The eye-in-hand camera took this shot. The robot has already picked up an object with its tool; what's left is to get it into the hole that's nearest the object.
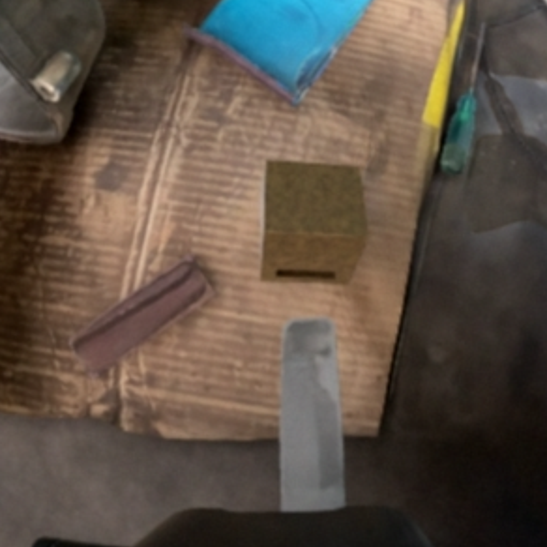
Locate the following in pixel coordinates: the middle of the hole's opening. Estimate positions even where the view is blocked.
x=306, y=274

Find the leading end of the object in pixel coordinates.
x=308, y=317

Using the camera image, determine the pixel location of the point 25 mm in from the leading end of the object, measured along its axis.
x=310, y=373

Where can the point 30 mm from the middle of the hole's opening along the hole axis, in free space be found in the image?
x=308, y=331

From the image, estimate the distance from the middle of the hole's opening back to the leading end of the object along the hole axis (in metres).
0.0278

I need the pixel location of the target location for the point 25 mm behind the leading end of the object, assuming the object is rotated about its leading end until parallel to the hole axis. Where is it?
x=310, y=372

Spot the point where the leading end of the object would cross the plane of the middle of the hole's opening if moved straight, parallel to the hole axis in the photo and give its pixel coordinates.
x=306, y=263

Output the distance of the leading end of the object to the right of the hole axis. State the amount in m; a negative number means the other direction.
0.0003

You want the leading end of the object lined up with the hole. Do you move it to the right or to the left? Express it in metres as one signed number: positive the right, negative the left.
-0.0003

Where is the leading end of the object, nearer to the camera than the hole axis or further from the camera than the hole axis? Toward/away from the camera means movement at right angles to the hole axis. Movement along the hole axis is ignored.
nearer

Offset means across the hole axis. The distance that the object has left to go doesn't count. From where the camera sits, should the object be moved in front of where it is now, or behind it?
behind

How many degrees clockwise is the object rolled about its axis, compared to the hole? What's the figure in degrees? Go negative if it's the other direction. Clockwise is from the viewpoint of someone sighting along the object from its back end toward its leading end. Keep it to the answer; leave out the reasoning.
-12.6

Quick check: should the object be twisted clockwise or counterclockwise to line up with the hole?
clockwise

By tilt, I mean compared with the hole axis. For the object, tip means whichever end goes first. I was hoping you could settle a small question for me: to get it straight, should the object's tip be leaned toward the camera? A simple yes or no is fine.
No
